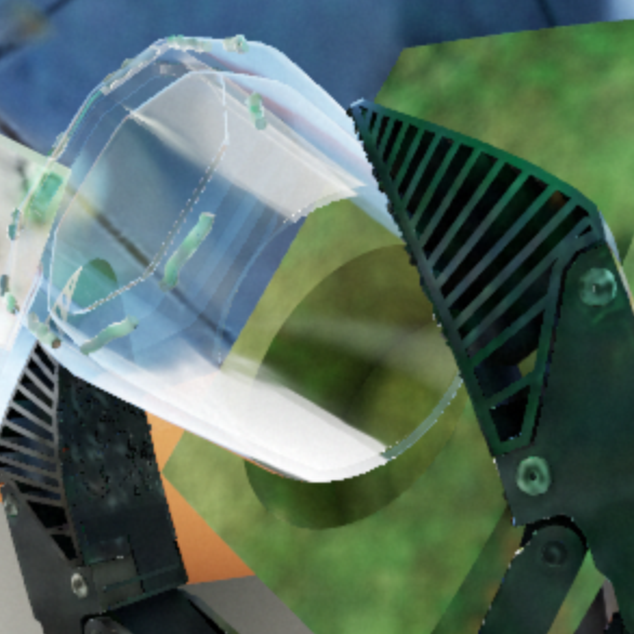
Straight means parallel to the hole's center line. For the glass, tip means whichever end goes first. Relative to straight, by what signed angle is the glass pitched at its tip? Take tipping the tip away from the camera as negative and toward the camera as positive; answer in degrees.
-14°
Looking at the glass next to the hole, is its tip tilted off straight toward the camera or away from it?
Its tip is tilted off away from the camera.
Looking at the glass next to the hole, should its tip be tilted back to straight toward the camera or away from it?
Its tip should be tilted back toward the camera.
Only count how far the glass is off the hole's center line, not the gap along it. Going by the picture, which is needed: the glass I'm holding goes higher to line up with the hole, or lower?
lower
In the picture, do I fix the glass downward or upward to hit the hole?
Fix it downward in the picture.
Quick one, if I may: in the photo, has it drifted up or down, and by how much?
Up, 9 mm
